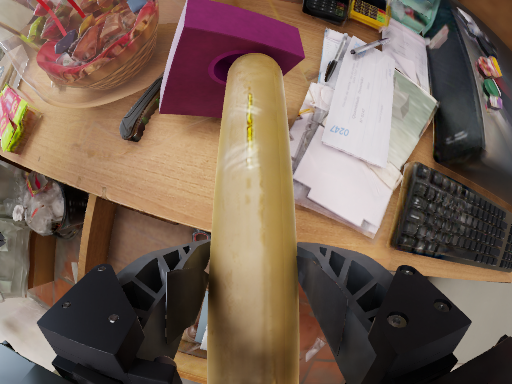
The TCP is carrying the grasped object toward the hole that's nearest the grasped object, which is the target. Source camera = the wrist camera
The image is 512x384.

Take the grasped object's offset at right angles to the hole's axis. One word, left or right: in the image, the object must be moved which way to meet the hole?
left
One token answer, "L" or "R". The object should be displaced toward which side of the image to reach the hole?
L
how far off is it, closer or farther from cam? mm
closer, 5.9 mm
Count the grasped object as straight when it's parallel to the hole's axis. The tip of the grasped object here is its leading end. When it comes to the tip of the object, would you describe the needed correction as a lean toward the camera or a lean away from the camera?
Toward
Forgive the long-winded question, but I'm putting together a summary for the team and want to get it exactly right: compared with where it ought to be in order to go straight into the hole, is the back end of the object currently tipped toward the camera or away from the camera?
Toward
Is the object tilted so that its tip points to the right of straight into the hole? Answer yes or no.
yes
